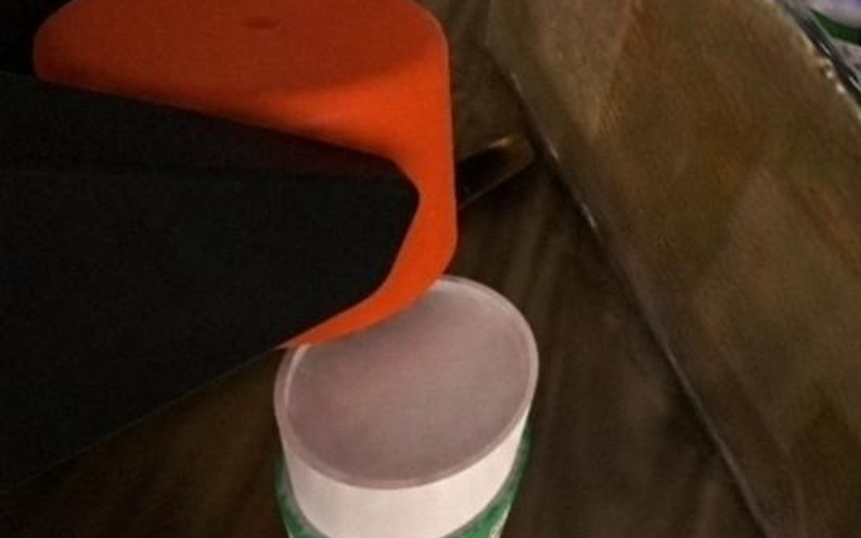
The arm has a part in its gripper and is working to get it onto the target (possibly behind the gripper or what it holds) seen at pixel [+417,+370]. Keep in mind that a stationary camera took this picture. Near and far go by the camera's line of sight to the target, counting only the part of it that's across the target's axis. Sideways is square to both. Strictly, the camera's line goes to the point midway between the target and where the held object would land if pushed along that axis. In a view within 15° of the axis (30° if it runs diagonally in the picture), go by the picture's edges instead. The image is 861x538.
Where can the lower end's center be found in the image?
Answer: (304, 246)
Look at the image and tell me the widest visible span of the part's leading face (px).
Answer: 344 px
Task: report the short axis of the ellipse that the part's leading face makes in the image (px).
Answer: 176 px
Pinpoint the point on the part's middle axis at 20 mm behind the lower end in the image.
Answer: (269, 59)
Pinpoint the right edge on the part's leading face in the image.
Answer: (456, 228)
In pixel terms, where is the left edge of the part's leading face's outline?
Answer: (118, 269)
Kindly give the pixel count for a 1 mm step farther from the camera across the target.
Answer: 9.2
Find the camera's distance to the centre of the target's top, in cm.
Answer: 8.4 cm
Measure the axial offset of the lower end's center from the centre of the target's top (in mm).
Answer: 7.3 mm
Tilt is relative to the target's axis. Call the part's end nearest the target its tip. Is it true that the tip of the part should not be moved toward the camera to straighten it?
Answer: Yes
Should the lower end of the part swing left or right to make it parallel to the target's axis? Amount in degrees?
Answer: Left, 3.0°
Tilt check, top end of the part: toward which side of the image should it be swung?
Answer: Right
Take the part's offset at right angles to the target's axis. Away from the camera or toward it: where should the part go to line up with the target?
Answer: Toward it
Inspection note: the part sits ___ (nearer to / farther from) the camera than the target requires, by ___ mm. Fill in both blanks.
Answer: Farther from, 11.2 mm
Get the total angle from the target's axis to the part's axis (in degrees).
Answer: 15.5°
